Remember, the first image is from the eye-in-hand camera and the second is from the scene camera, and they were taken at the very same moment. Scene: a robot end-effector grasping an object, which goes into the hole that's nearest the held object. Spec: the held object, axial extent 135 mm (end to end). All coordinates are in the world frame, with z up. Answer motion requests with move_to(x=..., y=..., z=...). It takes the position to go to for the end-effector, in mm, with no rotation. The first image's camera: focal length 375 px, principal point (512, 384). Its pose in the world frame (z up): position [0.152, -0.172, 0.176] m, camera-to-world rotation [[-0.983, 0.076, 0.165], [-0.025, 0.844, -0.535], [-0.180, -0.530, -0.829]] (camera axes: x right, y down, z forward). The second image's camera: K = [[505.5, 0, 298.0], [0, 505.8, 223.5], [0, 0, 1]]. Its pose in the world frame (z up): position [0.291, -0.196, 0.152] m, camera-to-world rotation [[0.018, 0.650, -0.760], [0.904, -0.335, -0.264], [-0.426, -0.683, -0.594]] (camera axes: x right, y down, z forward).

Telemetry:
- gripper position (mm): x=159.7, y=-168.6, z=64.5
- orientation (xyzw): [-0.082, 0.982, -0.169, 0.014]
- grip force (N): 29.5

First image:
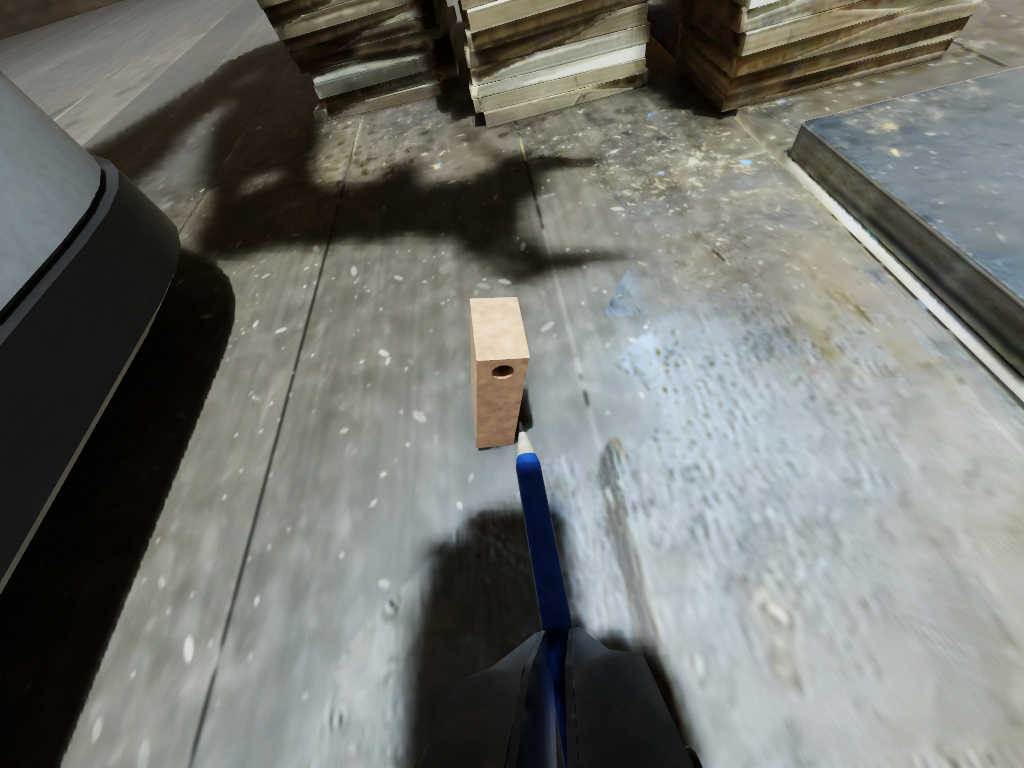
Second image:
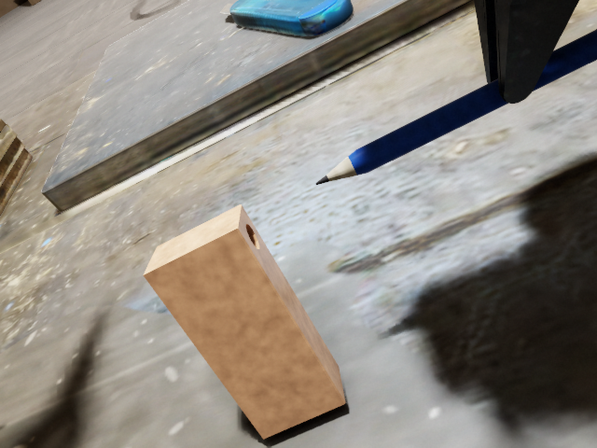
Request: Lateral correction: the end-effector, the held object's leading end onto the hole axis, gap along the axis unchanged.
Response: move_to(x=163.2, y=-168.0, z=60.2)
